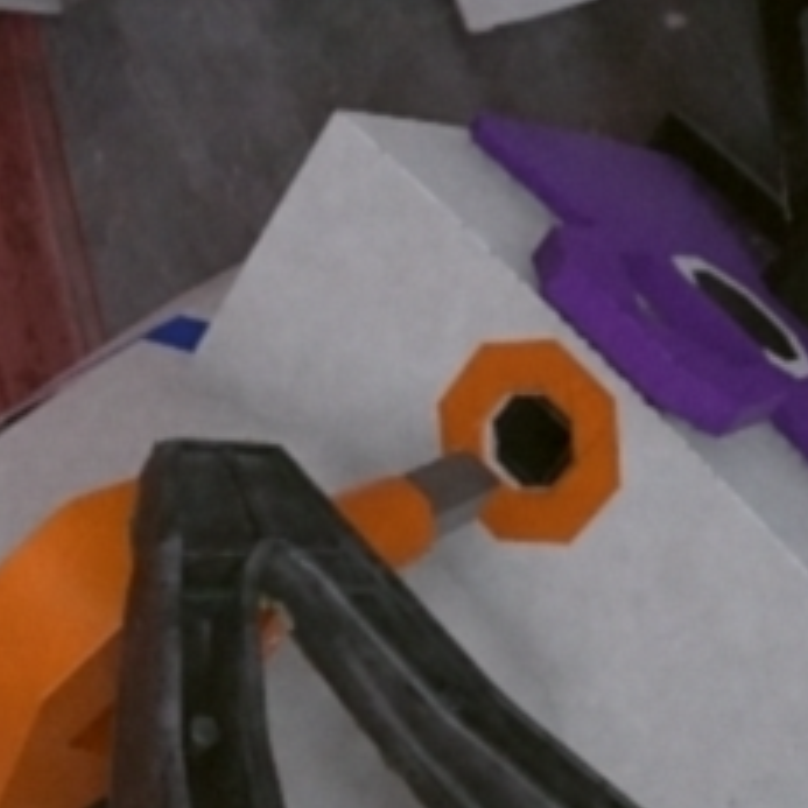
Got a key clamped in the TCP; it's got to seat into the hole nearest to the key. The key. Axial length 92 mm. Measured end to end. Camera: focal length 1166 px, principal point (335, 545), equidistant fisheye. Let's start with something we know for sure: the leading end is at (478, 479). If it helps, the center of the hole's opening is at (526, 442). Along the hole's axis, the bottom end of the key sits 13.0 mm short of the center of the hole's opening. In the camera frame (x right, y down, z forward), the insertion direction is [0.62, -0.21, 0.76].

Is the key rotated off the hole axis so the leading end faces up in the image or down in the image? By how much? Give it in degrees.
Up, 5°
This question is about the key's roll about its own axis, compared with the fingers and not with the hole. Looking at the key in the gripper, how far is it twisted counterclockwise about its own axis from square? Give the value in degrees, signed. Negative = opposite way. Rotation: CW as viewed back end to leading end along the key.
11
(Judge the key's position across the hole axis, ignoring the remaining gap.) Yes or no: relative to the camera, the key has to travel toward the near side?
Yes
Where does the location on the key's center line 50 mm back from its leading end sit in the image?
(261, 585)
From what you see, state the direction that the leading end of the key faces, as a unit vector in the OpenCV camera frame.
[0.60, -0.29, 0.75]
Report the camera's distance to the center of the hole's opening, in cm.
18.4 cm
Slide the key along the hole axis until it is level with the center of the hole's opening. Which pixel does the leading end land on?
(520, 466)
